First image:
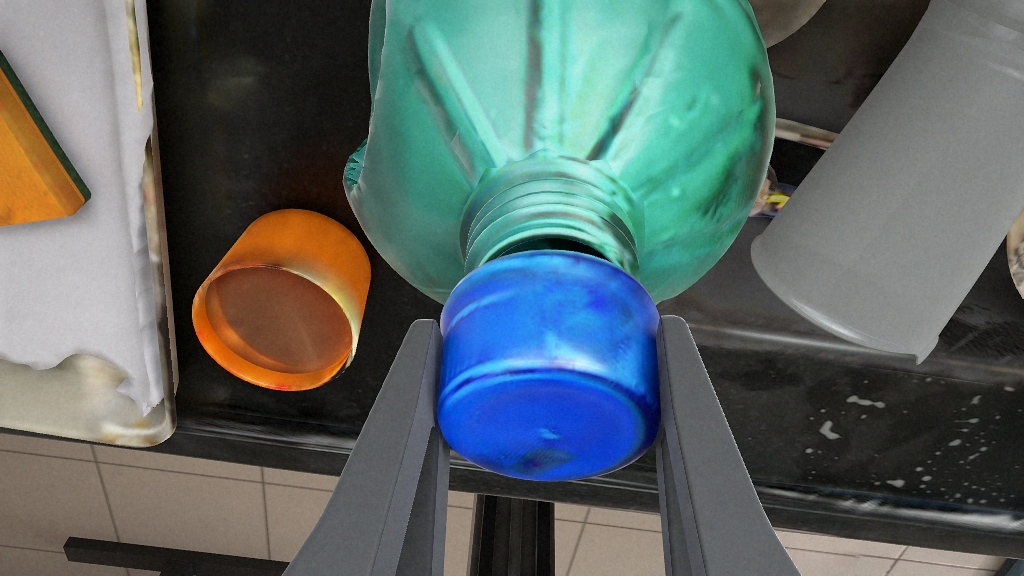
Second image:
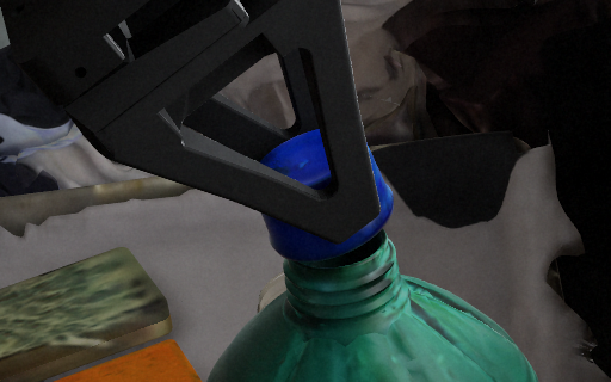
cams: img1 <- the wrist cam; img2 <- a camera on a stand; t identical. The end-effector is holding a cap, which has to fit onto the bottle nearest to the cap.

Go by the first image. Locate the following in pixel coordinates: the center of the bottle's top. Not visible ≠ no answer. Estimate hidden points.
(551, 300)

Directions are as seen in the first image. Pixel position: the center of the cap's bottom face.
(549, 323)

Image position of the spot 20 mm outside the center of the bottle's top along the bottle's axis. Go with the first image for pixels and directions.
(552, 383)

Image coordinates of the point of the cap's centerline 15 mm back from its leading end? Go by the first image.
(548, 402)

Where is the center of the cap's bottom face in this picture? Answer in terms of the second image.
(333, 222)

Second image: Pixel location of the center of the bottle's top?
(336, 242)

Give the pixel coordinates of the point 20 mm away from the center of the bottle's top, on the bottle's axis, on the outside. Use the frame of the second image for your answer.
(326, 177)

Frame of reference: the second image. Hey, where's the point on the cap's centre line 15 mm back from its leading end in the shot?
(313, 176)

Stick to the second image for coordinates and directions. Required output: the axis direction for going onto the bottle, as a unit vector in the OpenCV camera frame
[0.14, 0.86, 0.49]

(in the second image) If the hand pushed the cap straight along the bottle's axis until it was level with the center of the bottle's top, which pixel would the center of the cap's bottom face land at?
(336, 241)

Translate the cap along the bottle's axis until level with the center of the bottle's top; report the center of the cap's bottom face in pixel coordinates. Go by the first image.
(549, 300)

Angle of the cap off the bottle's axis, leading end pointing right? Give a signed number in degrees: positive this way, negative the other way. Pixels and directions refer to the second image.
12

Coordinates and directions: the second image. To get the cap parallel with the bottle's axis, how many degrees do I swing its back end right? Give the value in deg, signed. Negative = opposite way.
12

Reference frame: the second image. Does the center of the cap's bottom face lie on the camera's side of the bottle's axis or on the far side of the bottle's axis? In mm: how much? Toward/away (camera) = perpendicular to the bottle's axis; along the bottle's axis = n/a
0.4 mm to the far side
